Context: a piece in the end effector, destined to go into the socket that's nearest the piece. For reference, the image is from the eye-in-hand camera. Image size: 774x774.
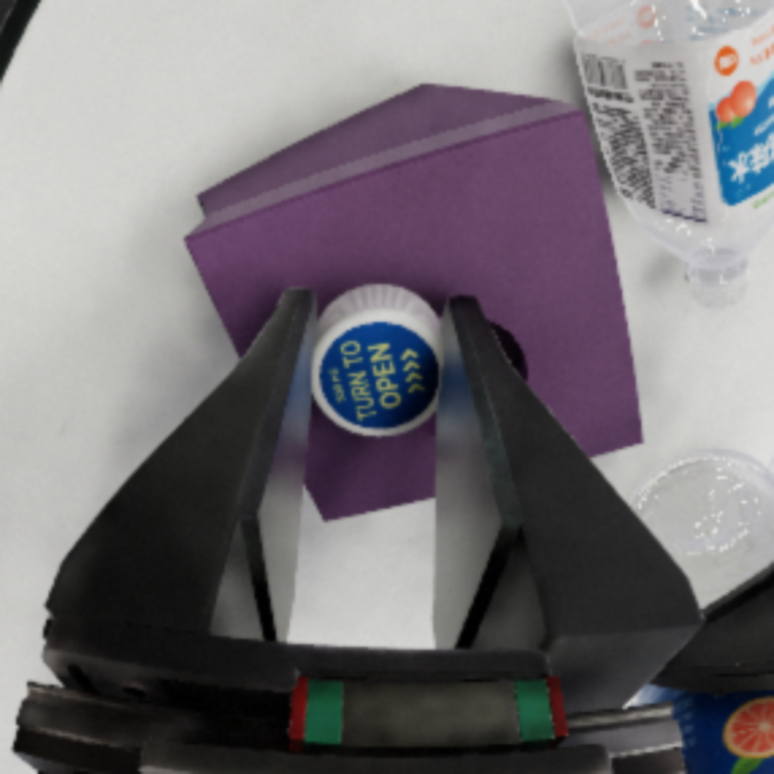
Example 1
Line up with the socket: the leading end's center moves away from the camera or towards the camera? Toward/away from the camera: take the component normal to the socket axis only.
away
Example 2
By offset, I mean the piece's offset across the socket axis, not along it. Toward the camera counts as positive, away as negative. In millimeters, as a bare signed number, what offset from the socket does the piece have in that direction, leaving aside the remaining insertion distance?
10.6
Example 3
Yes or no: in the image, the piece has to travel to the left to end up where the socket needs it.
No
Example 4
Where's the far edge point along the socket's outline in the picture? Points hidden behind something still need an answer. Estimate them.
(455,438)
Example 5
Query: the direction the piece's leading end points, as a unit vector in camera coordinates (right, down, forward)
[-0.02, -0.43, 0.90]
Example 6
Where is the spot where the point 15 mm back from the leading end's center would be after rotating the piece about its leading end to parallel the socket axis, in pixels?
(374,379)
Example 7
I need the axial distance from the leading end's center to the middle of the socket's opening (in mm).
2.7 mm
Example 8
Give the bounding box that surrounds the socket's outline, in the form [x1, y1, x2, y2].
[385, 314, 527, 438]
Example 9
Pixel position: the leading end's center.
(378,346)
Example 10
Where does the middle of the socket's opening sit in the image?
(457,379)
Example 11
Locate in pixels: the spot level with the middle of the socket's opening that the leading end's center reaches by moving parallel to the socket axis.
(379,341)
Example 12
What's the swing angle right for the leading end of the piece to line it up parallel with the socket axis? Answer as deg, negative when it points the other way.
4
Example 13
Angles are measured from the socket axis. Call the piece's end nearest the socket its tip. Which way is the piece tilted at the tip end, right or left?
Left
